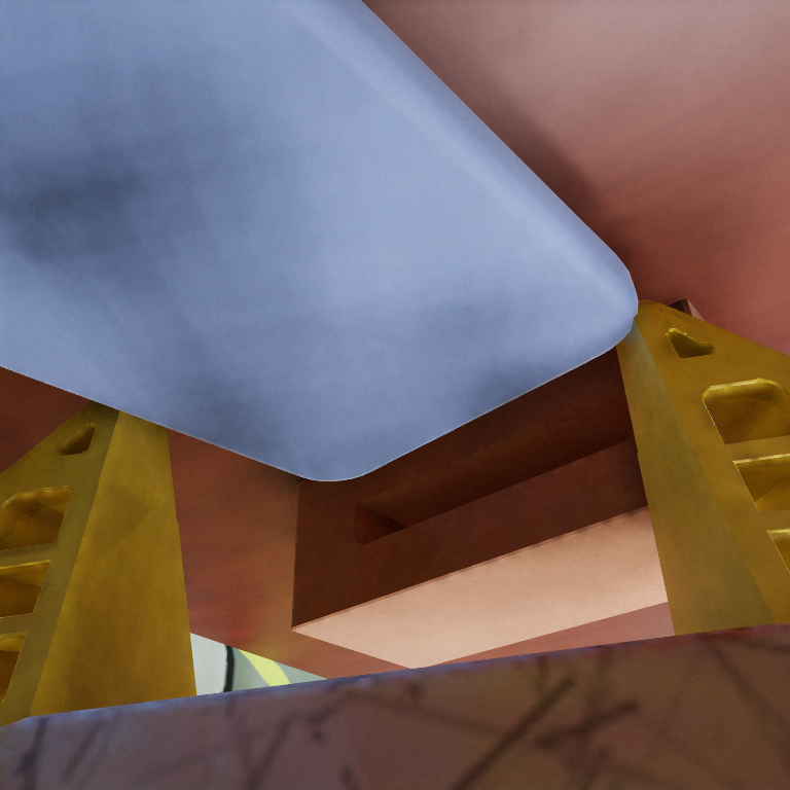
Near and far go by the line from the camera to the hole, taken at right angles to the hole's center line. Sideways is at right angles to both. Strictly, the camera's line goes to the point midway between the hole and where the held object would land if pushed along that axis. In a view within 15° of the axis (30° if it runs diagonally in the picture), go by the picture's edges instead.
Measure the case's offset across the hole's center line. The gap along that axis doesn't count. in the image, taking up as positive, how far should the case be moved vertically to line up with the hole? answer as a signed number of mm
-12.3 mm

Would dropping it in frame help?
Yes

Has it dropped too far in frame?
No

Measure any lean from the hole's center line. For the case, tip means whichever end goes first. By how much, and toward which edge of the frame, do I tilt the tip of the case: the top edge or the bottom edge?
4° toward the bottom edge

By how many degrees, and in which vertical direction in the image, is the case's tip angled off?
4° up

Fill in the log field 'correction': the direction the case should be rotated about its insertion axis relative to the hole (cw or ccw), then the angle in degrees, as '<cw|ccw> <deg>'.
cw 2

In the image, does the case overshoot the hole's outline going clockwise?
No.

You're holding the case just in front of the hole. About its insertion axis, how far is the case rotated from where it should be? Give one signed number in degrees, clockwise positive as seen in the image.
-2°

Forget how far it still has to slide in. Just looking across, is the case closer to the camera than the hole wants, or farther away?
closer

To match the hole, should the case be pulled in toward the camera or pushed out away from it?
Pushed out

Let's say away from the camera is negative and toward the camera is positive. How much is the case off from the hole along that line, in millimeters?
+14.5 mm

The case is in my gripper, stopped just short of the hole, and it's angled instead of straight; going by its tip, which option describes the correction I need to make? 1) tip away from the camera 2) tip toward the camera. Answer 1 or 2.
2

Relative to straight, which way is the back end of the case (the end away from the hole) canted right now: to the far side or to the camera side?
Camera side
